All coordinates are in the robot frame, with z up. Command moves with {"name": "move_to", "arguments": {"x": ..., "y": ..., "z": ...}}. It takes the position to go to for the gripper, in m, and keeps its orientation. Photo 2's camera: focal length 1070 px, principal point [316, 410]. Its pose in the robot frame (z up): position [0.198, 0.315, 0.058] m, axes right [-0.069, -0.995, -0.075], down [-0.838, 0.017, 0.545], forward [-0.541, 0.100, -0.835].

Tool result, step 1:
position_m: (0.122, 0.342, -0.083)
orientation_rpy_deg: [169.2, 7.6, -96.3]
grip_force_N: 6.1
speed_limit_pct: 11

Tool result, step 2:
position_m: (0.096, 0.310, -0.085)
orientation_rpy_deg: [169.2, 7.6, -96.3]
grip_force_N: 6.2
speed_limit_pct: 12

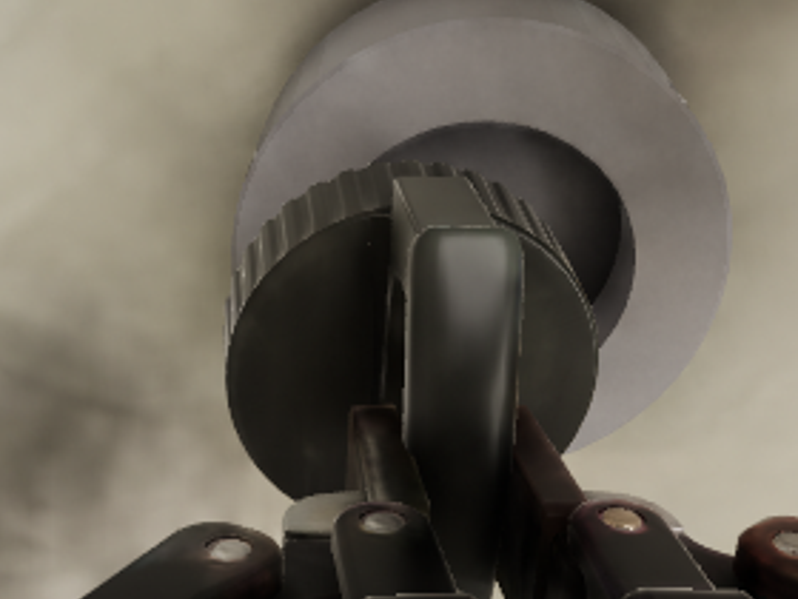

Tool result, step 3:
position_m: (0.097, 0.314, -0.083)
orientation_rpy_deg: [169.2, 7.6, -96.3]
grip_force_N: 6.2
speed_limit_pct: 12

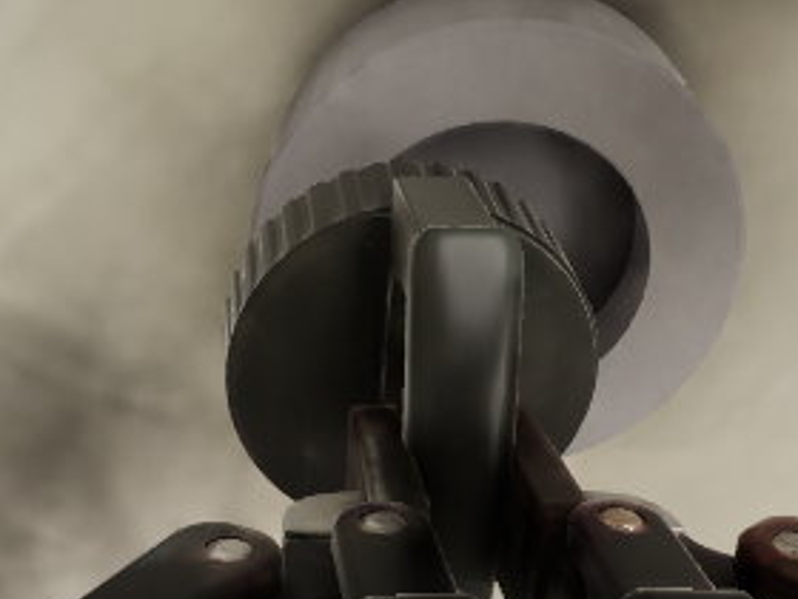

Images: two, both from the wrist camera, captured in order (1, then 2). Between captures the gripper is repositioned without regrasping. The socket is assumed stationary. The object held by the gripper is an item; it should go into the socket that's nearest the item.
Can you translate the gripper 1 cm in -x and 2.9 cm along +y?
{"name": "move_to", "arguments": {"x": 0.087, "y": 0.343, "z": -0.083}}

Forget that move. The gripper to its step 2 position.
{"name": "move_to", "arguments": {"x": 0.096, "y": 0.310, "z": -0.085}}
